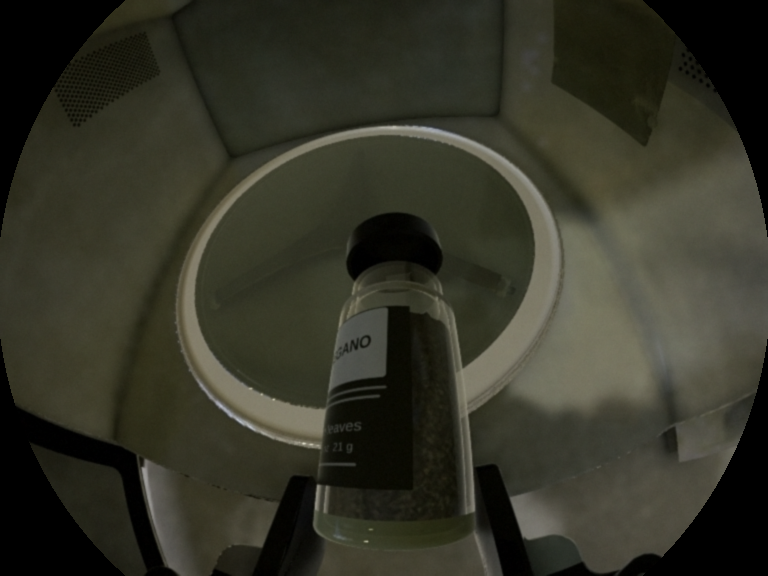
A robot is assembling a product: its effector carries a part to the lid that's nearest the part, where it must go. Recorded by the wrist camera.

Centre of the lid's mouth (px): [395, 265]
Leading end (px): [397, 294]
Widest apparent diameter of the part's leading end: 89 px
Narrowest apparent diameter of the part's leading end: 60 px
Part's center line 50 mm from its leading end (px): [396, 412]
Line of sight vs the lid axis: 50°
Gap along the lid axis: 1.65 cm
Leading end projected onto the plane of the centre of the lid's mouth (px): [394, 265]
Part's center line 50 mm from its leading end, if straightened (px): [408, 416]
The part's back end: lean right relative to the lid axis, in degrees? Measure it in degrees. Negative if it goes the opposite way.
-4
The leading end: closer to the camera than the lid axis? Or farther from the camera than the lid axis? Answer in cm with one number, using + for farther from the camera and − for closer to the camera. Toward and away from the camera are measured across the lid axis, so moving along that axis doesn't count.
-0.05
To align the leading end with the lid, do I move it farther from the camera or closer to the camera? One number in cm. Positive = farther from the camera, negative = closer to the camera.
0.05
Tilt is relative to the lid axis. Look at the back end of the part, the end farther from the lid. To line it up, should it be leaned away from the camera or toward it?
Away
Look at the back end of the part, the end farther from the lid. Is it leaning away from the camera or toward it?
Toward it
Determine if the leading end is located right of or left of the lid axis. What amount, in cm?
Left, 0.04 cm
